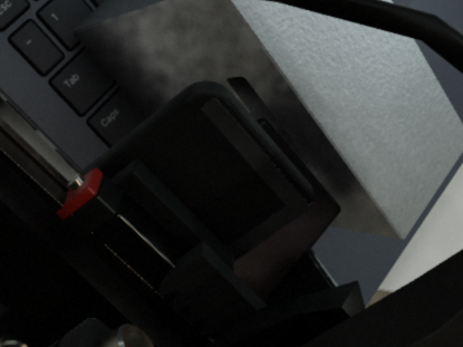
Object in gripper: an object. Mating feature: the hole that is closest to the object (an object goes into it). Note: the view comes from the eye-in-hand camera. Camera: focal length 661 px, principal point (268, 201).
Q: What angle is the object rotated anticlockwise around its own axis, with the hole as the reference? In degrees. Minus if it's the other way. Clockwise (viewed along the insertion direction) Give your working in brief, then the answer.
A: Across its leading end, its midline runs from (257, 116) to (336, 208)
Matched to the hole, that would run from (261, 116) to (332, 207)
So it's rolled about 6° anticlockwise
Answer: 6
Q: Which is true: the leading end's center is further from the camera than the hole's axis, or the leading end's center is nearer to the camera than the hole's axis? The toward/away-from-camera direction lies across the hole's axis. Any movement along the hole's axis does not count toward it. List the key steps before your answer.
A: Leading end at (298, 164), hole at (273, 128)
Gap along the axis ≈ 3.1 mm
Pushed straight in, it lands at (304, 156)
Its miss has a component of 2.4 px further from the camera
Scale that way ≈ 1.48 px/mm
Offset = 2.4 / 1.48 = 1.6 mm
Answer: further
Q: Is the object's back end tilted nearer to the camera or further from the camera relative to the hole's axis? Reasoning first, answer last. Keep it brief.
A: Leading end at (298, 164)
10 mm back along its center line: (277, 188)
If it were straight, that would be at (278, 189)
The difference has a component of 0.7 px further from the camera
At about 1.29 px/mm, that's 0.7 / 1.29 = 0.5 mm
Its back end leans asin(0.5 / 10) = 3° that way, so its leading end points nearer to the camera
Answer: further
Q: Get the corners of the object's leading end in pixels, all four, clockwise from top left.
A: (250, 116), (265, 115), (344, 209), (328, 207)
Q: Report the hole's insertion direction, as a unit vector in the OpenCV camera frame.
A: [0.58, -0.74, 0.35]
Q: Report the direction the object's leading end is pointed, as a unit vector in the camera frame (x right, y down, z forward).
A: [0.62, -0.73, 0.29]
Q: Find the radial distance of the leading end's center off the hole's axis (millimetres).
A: 12.2 mm
